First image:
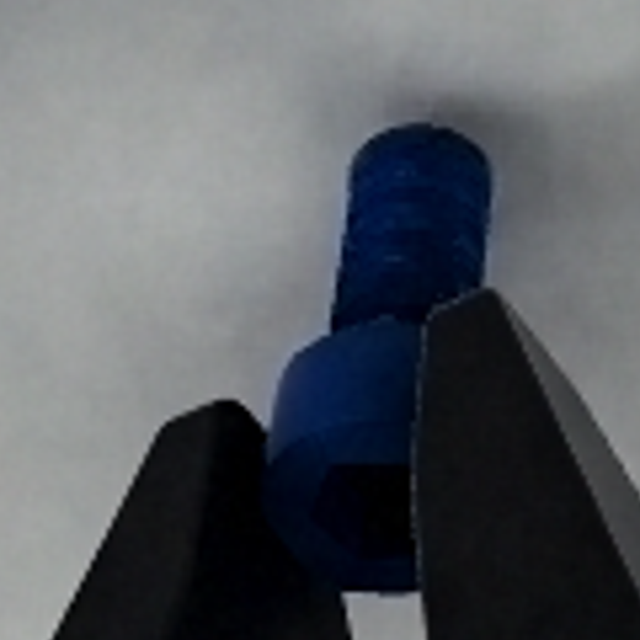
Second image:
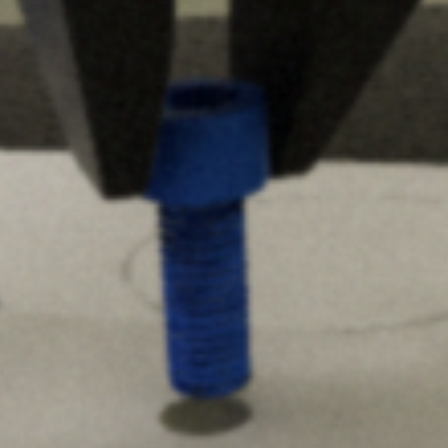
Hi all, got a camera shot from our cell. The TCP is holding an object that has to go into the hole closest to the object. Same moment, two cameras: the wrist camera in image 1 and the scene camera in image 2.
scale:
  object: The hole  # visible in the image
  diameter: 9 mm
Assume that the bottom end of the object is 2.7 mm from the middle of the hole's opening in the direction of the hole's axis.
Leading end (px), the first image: (422, 180)
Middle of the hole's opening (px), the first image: (422, 189)
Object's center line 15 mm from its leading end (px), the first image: (401, 346)
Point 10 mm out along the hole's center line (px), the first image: (405, 287)
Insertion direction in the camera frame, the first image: [0.14, -0.60, 0.79]
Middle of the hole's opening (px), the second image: (205, 413)
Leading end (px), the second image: (209, 378)
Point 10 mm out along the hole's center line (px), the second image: (199, 319)
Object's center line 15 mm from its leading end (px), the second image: (202, 236)
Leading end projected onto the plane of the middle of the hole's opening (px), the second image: (211, 403)
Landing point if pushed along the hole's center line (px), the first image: (427, 155)
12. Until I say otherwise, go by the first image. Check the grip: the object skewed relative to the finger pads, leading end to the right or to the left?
Right
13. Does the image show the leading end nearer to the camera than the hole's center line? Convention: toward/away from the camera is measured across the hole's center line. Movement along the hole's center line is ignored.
Yes
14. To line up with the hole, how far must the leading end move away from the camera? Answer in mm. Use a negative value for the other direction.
2.5
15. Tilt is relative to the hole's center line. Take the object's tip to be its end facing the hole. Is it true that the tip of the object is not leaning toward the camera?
No
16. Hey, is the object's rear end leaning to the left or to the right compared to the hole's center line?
Right
